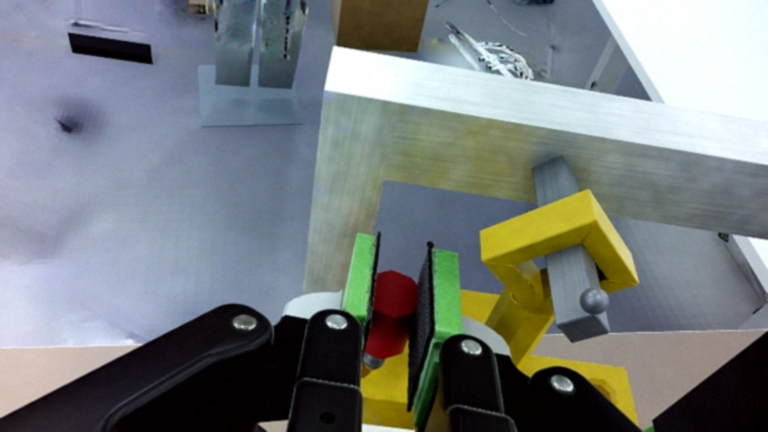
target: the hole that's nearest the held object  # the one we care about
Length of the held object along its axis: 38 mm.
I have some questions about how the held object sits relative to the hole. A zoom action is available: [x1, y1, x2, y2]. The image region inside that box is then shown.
[290, 272, 450, 432]
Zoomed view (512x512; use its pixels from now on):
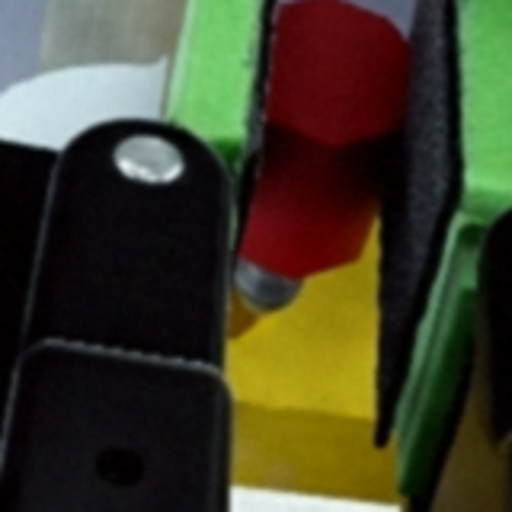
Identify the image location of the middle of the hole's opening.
[223, 291]
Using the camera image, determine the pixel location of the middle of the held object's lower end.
[261, 300]
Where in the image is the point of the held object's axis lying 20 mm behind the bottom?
[295, 185]
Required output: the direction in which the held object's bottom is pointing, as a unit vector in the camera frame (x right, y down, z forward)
[-0.17, 0.71, 0.69]
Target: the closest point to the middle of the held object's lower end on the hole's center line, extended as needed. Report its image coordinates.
[234, 253]
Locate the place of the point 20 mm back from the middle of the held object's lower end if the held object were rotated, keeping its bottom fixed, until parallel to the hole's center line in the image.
[293, 199]
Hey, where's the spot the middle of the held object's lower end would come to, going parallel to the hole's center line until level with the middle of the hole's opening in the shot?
[250, 337]
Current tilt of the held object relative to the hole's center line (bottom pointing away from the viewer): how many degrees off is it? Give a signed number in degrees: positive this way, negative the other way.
-4
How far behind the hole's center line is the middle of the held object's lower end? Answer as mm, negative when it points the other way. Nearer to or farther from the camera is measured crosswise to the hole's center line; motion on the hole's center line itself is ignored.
-4.1
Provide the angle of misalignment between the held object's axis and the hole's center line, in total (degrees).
4 deg
